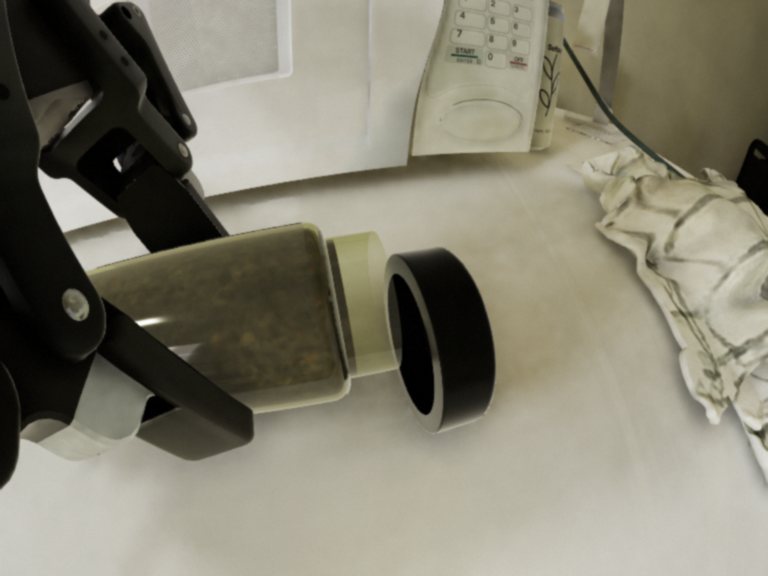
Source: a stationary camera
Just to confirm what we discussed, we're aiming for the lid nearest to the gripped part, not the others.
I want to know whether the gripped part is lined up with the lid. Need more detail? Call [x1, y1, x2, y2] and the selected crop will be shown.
[80, 90, 500, 510]
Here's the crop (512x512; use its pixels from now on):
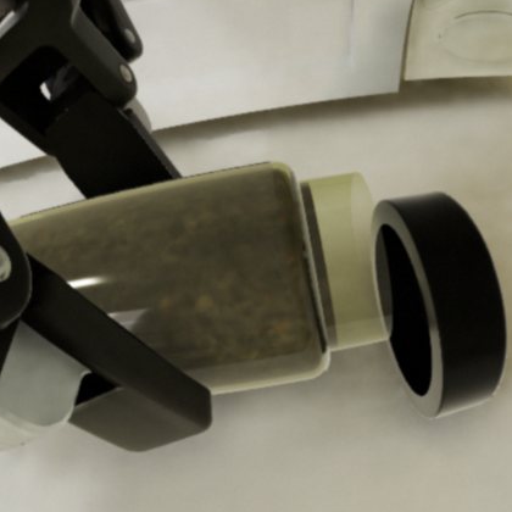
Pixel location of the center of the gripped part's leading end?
(368, 256)
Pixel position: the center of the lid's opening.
(399, 310)
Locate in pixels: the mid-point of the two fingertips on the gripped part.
(183, 323)
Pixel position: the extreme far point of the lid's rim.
(381, 309)
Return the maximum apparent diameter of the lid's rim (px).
176 px
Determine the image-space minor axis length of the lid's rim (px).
43 px
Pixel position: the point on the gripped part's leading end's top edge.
(353, 175)
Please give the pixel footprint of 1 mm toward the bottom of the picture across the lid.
5.0
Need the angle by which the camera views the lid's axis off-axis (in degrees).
77°
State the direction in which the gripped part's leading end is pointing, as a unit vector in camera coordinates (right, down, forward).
[0.97, -0.17, 0.17]
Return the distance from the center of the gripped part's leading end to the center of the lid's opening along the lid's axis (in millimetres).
3 mm
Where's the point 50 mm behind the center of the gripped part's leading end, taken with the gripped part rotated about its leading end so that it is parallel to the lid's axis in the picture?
(133, 299)
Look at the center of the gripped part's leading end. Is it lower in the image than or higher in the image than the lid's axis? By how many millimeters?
Higher, 12 mm
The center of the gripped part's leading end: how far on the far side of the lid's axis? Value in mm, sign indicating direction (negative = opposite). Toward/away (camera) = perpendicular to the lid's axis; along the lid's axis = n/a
2
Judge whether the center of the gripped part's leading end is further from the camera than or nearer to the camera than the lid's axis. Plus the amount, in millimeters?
Further, 2 mm
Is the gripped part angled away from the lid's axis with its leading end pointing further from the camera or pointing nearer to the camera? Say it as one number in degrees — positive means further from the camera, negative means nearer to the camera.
-1
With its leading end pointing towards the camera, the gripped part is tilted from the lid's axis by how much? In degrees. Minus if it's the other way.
1
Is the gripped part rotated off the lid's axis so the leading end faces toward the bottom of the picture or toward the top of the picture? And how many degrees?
Down, 1°
